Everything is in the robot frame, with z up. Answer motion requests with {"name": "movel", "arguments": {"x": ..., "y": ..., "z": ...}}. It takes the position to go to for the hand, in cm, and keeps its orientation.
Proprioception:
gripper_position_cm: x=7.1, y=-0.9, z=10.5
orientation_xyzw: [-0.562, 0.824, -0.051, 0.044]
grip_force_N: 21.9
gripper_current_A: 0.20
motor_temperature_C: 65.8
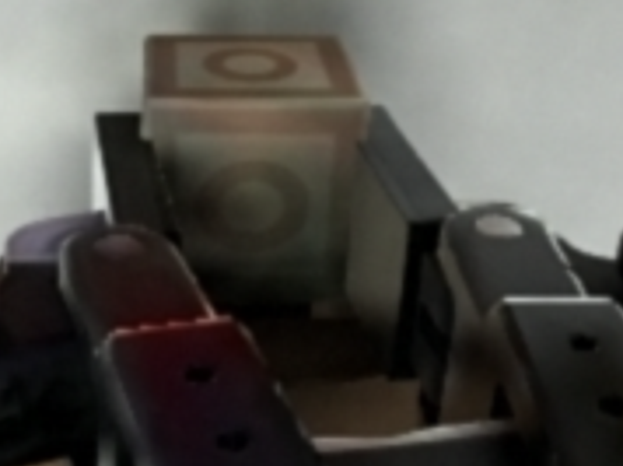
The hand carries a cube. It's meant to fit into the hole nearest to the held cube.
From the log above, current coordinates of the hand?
x=7.1, y=-0.9, z=10.5

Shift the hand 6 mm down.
{"name": "movel", "arguments": {"x": 7.1, "y": -0.9, "z": 9.9}}
